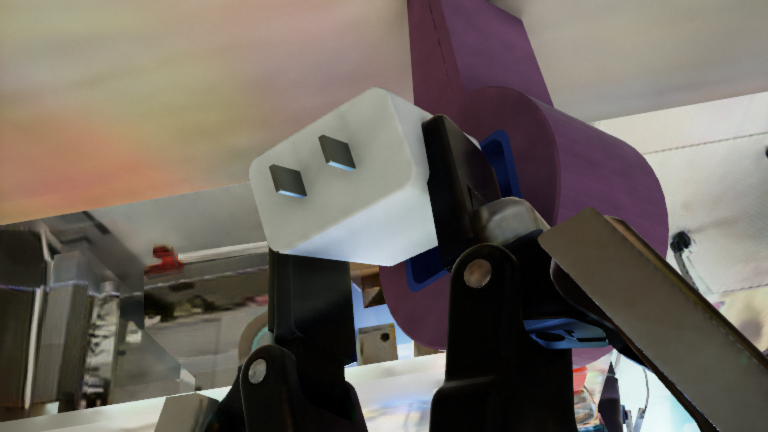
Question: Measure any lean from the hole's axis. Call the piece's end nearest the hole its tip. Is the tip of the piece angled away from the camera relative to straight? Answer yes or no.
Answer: yes
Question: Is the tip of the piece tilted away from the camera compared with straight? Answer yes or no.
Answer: yes
